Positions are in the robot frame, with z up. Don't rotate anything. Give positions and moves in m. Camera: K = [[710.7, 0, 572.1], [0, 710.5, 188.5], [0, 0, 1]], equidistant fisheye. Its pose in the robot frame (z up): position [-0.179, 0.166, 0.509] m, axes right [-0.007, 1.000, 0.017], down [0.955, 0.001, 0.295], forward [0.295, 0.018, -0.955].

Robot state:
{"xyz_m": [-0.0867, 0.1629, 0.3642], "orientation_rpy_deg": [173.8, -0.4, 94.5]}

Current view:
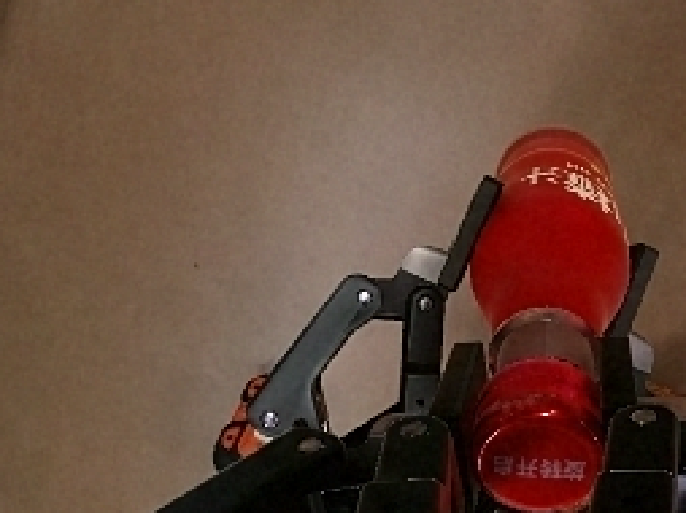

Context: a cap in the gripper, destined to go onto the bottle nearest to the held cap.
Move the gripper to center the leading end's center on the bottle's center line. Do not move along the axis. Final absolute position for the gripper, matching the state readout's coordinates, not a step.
[-0.0850, 0.1633, 0.3642]
